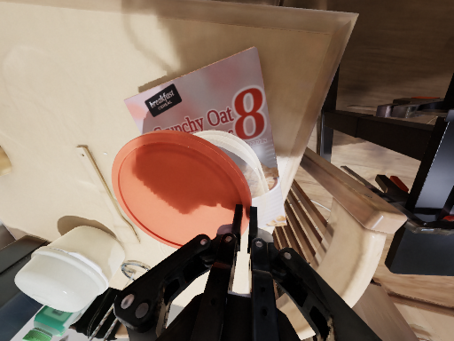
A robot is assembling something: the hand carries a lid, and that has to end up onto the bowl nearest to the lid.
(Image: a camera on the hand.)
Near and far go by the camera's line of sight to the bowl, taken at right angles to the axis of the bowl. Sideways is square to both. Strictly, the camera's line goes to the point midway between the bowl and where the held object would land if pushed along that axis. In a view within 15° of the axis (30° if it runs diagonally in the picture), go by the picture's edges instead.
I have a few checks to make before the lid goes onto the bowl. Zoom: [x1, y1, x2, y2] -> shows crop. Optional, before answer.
[80, 10, 360, 290]
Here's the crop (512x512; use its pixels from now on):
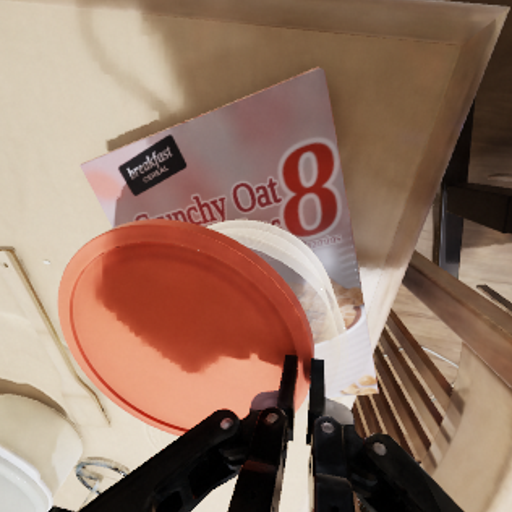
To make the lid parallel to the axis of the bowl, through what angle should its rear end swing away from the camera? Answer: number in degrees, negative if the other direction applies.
-0.8
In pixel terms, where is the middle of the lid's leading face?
(186, 347)
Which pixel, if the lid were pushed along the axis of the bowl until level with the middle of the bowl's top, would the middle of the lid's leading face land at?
(188, 344)
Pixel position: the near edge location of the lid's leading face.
(240, 242)
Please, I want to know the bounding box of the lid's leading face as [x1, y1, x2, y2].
[68, 219, 314, 432]
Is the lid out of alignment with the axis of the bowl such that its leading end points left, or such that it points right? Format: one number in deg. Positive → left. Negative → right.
-0.7
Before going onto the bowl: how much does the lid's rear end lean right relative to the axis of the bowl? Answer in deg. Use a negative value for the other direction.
-0.7
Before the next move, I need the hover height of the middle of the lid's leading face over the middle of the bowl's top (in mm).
2.7 mm
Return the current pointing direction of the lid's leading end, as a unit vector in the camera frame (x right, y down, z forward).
[0.17, -0.45, 0.88]
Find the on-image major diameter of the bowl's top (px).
242 px
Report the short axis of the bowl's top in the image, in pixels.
186 px
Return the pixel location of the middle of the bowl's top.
(225, 352)
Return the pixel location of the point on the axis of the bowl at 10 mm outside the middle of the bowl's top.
(220, 362)
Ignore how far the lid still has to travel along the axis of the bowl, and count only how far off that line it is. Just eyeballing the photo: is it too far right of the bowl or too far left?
It's too far left.
